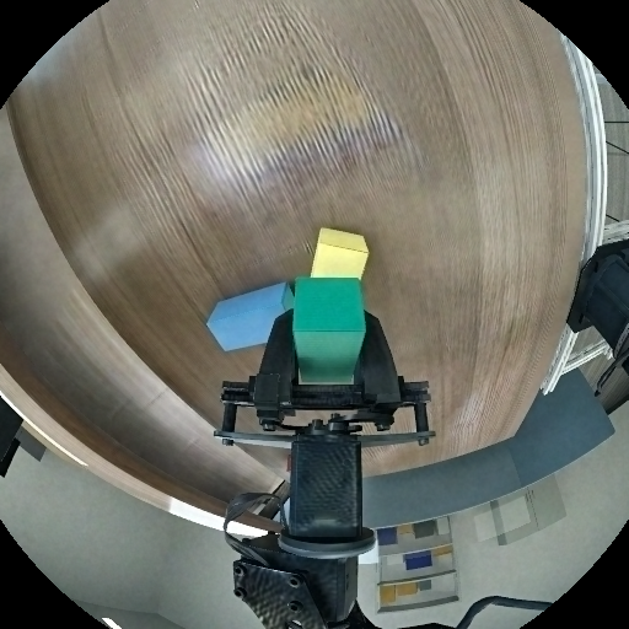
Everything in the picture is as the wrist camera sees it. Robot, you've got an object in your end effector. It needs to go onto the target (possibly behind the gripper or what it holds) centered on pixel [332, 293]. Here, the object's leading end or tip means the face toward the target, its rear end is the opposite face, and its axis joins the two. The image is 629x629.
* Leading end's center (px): (326, 314)
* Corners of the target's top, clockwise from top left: (318, 241), (370, 252), (343, 335), (301, 328)
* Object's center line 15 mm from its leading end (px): (327, 338)
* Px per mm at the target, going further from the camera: 1.4
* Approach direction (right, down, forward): [0.03, -0.60, 0.80]
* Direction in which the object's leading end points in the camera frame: [0.02, -0.82, 0.57]

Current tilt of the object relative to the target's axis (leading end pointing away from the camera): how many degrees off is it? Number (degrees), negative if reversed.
-19

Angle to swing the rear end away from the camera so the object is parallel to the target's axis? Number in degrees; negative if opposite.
-19

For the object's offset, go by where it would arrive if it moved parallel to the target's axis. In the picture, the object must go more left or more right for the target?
More right

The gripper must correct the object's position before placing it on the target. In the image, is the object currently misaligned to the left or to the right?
To the left

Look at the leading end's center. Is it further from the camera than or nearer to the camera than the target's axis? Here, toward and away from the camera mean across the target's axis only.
Further

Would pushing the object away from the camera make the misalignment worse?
Yes

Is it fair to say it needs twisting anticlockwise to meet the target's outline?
No

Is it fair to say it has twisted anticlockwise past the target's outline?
Yes
